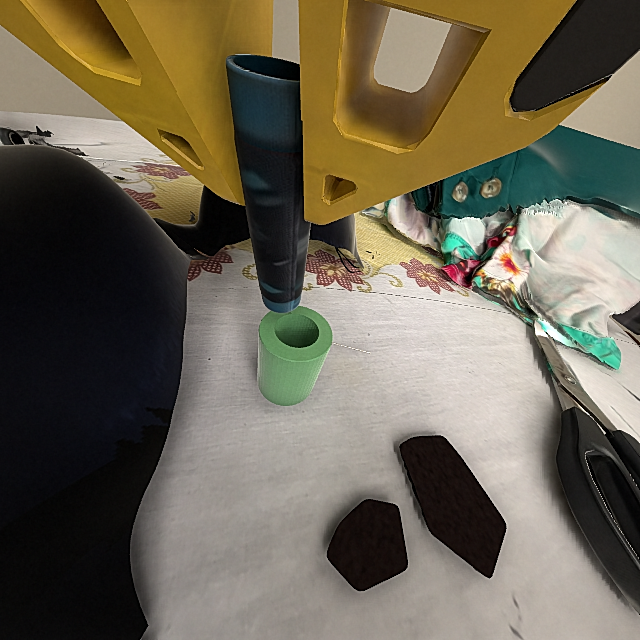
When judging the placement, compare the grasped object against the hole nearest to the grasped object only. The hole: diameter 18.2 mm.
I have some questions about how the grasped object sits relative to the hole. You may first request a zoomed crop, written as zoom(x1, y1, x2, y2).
zoom(120, 150, 390, 420)
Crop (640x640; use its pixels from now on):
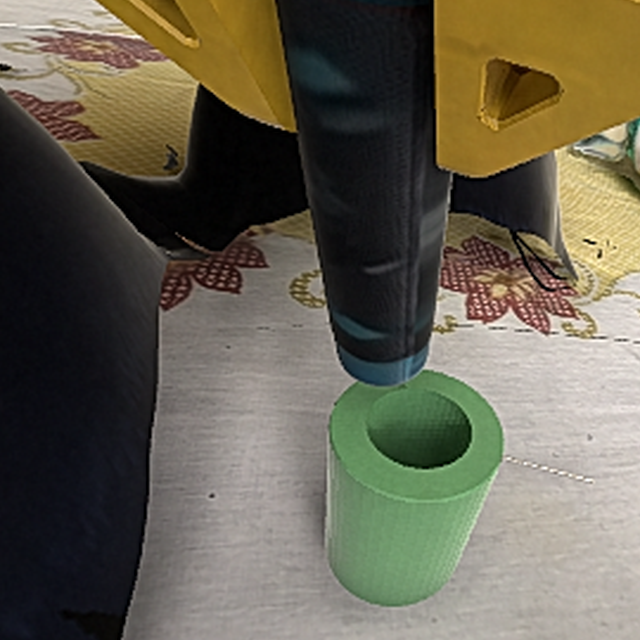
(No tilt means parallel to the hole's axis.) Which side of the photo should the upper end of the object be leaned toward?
The right.
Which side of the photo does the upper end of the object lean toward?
The left.
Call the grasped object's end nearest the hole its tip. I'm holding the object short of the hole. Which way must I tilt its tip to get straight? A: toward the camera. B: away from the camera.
A
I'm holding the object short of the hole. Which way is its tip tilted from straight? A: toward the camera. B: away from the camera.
B
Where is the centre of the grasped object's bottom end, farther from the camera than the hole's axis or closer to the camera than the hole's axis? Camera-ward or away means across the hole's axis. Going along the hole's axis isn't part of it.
farther
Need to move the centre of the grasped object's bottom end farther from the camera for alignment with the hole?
no
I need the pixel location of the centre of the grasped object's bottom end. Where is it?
[383, 349]
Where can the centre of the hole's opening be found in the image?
[420, 425]
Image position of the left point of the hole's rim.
[366, 417]
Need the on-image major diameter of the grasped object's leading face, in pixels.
92 px
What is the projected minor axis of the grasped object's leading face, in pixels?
72 px
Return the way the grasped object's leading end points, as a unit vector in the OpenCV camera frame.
[-0.14, 0.52, 0.84]
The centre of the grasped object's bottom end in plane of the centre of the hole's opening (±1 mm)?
no
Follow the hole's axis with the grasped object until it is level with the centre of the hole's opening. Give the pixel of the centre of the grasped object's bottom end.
[378, 390]
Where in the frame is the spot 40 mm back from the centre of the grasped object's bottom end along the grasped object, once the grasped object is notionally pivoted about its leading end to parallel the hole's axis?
[418, 66]
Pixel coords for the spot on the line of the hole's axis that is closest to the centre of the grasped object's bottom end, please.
[429, 386]
